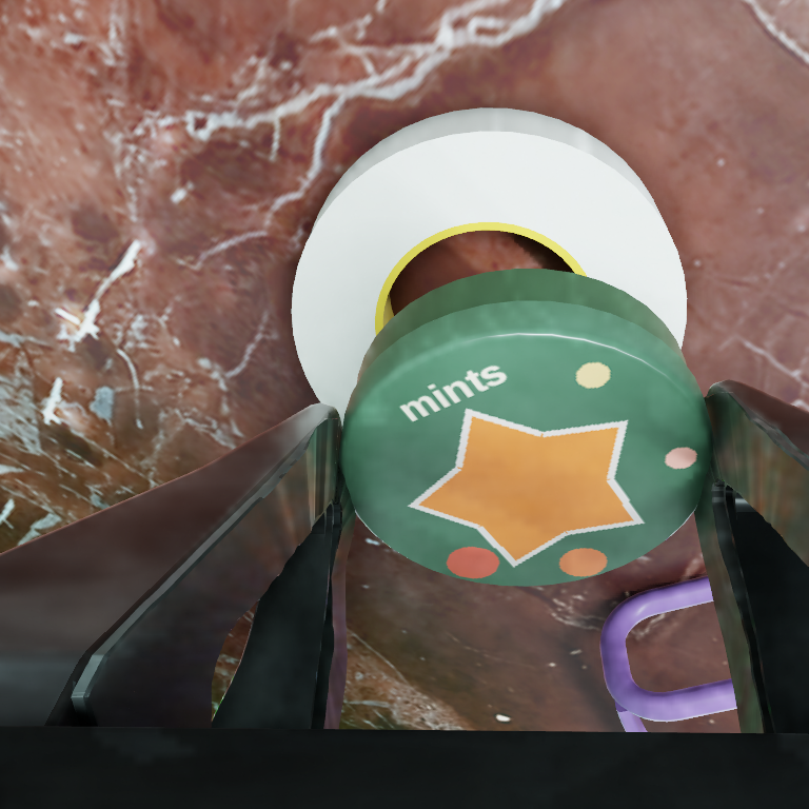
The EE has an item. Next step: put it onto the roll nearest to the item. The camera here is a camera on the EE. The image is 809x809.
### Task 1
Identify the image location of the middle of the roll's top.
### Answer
(485, 328)
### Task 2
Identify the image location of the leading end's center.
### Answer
(519, 400)
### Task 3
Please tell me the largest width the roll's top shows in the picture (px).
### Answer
396
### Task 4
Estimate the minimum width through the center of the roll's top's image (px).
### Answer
352
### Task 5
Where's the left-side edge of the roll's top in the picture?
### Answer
(293, 337)
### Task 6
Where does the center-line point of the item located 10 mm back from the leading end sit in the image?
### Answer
(521, 451)
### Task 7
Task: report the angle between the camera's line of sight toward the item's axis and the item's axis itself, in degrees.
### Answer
43
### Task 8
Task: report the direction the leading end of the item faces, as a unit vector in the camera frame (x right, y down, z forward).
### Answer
[0.06, -0.68, 0.73]
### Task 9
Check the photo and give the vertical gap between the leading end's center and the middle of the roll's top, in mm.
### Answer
40
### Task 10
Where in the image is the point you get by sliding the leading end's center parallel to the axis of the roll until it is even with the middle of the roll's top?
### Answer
(510, 282)
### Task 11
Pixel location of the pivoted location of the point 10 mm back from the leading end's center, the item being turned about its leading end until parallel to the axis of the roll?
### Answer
(521, 440)
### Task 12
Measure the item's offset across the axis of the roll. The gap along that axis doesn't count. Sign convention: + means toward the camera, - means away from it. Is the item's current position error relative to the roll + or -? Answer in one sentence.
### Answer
The error is +.
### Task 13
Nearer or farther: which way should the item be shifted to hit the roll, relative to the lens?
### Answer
Farther
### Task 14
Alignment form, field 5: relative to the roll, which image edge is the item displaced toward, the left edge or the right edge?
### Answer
Right edge
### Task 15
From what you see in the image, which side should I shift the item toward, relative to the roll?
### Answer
The left
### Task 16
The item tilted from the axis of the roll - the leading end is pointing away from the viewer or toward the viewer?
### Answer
Toward
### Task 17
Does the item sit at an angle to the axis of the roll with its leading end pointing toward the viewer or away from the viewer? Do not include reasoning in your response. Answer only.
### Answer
Toward
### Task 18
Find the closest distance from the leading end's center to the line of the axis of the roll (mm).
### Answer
10
